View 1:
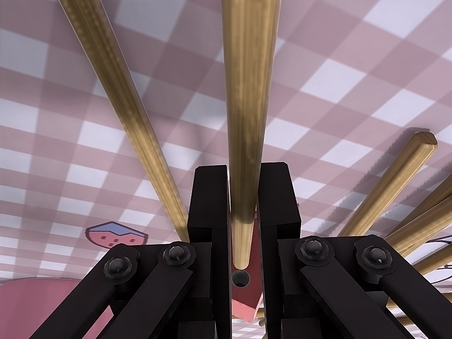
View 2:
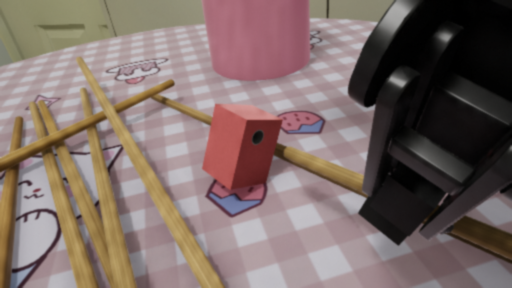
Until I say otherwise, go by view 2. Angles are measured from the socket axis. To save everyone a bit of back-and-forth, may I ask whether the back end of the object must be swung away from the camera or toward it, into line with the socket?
Away
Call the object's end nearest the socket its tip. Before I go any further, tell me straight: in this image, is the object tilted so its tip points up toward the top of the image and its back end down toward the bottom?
No
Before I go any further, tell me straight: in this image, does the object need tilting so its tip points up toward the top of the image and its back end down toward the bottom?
Yes
